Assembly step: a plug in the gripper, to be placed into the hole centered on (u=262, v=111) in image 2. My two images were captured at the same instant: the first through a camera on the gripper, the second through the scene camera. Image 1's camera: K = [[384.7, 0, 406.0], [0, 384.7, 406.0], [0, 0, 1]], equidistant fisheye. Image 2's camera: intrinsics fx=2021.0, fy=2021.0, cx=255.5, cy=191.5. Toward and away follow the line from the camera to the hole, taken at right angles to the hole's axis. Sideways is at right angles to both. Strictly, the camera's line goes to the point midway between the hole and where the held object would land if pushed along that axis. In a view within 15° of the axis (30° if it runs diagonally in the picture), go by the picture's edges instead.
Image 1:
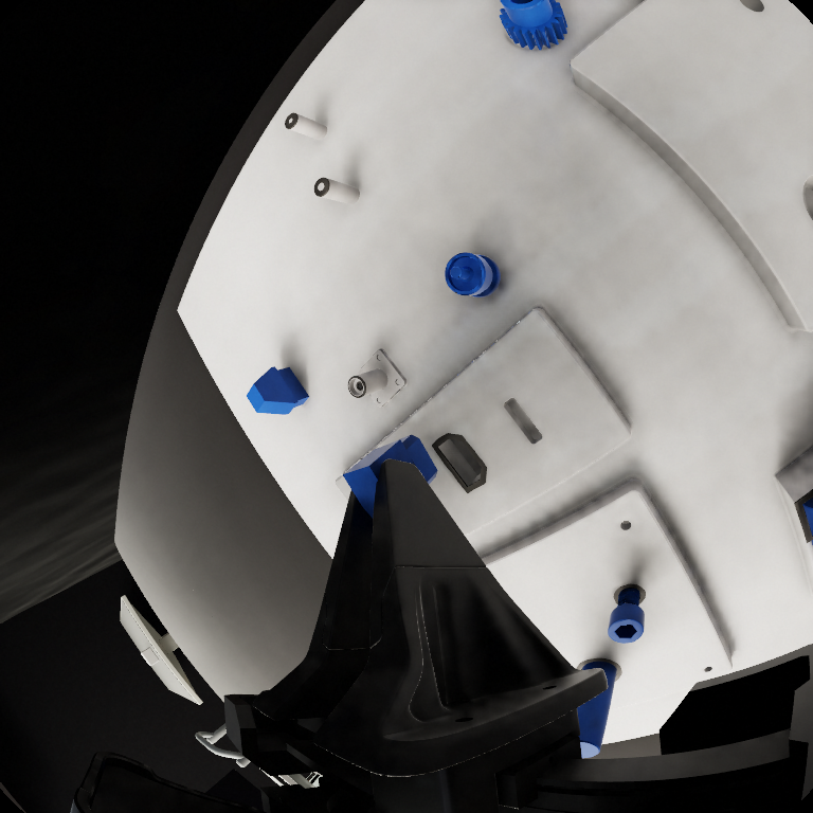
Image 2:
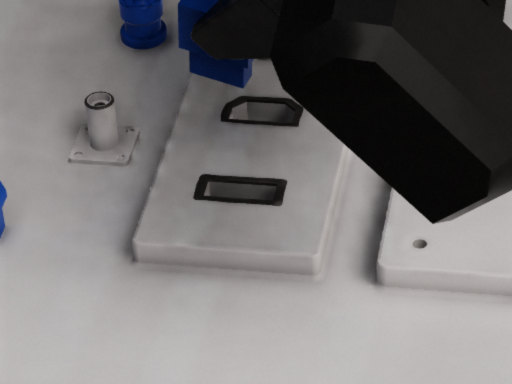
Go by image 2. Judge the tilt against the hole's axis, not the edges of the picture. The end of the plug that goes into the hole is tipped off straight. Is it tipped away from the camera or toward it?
away
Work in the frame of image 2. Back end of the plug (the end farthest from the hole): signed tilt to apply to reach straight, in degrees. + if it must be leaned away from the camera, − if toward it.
8°
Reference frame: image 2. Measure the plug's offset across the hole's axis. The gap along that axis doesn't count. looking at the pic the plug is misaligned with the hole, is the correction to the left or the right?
to the right
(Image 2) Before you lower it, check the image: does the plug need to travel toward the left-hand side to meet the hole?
No
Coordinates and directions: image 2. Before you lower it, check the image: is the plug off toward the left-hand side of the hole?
Yes
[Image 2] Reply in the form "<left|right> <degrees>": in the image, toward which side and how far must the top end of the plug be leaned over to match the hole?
left 3
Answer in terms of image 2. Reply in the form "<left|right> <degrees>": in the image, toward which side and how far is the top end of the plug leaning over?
right 3
